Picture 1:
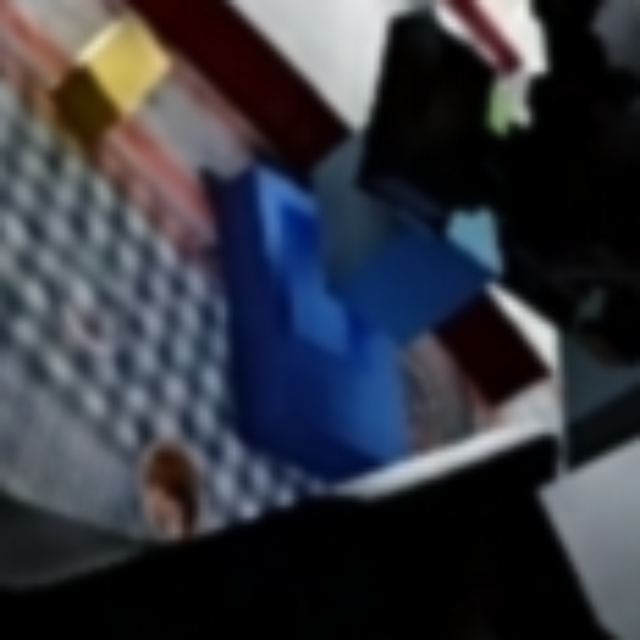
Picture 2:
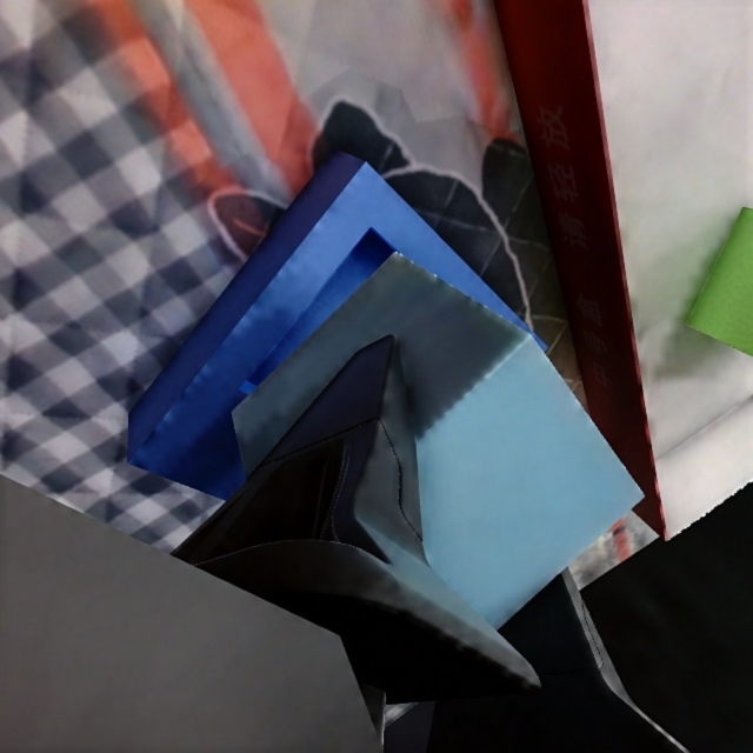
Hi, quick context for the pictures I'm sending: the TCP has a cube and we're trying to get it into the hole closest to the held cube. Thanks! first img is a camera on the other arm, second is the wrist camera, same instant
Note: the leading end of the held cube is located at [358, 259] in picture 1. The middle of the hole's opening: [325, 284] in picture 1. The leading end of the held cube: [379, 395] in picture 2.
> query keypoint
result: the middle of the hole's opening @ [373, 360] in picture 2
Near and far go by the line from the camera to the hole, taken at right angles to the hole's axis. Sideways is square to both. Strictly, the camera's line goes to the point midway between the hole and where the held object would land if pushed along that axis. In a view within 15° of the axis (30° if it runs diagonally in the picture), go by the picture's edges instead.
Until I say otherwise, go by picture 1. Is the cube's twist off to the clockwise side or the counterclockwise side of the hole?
clockwise
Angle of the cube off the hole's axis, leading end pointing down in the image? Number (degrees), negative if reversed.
3
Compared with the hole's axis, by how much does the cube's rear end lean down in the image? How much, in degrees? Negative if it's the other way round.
-3
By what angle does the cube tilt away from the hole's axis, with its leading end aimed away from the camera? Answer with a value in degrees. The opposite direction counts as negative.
2
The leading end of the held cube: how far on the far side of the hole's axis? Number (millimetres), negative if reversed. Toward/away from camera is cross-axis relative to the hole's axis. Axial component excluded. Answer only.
-7.9
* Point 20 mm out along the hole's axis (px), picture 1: [358, 263]
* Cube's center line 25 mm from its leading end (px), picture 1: [398, 228]
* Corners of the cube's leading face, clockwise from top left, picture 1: [309, 171], [390, 228], [404, 348], [323, 293]
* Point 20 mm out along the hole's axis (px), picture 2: [396, 389]
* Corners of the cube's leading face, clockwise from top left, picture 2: [230, 411], [394, 250], [503, 382], [368, 510]
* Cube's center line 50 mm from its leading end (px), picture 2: [461, 503]
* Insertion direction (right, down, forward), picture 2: [-0.37, -0.48, 0.80]
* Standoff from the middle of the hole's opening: 24.9 mm
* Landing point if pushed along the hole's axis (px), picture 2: [351, 357]
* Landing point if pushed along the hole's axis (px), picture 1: [318, 286]
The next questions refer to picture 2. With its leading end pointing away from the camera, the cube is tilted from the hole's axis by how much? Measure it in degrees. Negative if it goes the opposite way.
4
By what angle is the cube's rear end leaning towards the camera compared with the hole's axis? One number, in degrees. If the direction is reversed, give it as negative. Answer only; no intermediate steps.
4
